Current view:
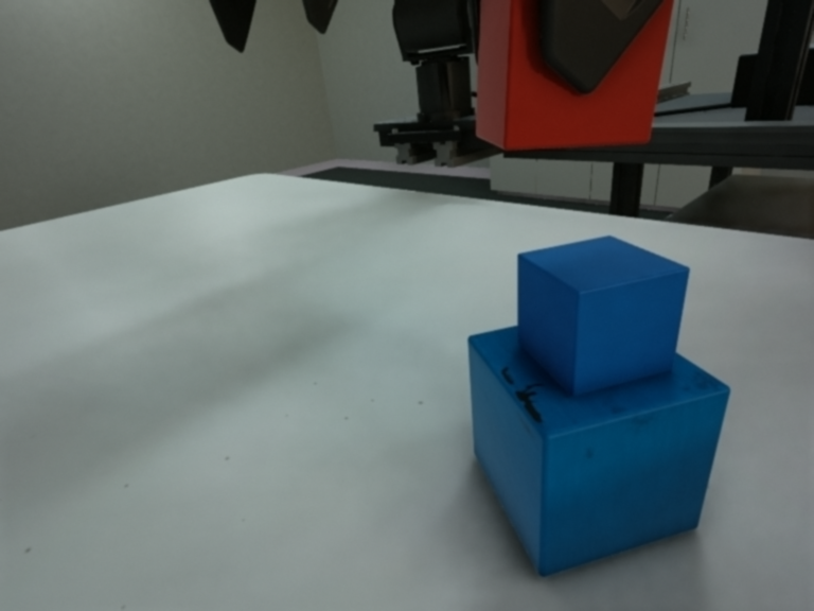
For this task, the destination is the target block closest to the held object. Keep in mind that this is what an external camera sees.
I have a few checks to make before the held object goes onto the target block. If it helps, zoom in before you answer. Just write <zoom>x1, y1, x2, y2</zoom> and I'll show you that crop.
<zoom>290, 0, 790, 500</zoom>
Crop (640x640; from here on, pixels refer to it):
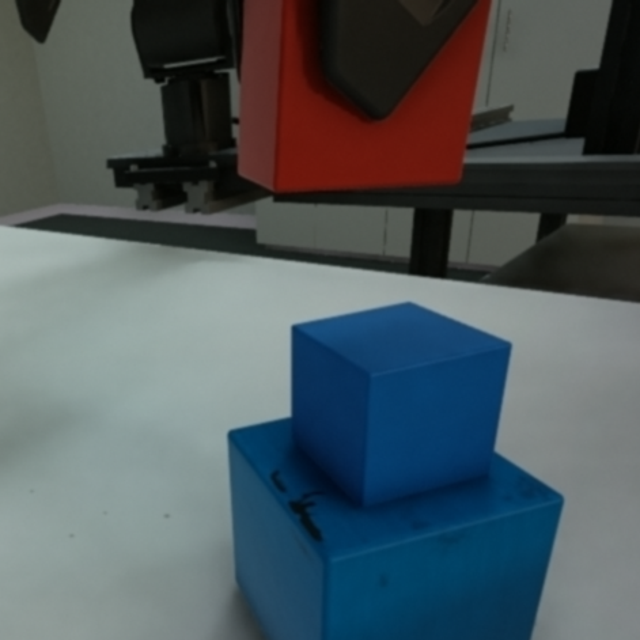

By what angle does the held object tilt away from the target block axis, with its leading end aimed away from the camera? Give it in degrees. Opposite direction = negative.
-1.9

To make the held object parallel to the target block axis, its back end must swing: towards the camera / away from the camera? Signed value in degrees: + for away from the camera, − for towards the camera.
-1.9

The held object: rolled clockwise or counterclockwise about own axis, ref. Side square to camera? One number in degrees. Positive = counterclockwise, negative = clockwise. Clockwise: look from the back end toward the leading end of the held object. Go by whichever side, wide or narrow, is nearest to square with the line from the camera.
20.0

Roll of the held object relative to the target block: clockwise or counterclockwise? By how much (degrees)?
Clockwise, 11.2 degrees

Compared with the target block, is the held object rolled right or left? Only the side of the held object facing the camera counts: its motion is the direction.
Left

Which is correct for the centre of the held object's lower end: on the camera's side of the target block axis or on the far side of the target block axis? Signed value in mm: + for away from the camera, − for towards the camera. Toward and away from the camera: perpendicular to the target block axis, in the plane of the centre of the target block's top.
-5.2

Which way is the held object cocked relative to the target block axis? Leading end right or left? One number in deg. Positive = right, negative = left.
-3.7

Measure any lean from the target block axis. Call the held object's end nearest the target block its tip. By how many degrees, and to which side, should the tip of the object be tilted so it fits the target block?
3.7° to the right

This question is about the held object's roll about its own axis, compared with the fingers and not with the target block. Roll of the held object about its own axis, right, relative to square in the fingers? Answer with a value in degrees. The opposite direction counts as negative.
-10.5

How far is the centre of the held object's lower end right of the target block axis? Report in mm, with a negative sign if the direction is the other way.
-11.2

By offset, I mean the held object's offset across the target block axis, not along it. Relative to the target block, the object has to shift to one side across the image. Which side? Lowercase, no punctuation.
right

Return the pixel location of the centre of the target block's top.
(392, 331)

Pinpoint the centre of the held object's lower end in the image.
(335, 178)

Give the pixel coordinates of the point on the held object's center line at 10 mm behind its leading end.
(341, 115)

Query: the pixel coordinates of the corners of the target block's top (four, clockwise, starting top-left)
(288, 323), (410, 298), (516, 341), (368, 375)

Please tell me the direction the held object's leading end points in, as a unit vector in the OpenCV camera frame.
[0.04, 0.90, 0.43]

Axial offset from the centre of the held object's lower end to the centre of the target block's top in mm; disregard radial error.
30.2 mm

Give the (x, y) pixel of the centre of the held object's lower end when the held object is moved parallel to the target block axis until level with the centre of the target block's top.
(331, 340)

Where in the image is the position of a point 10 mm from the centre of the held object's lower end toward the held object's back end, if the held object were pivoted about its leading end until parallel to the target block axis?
(337, 115)
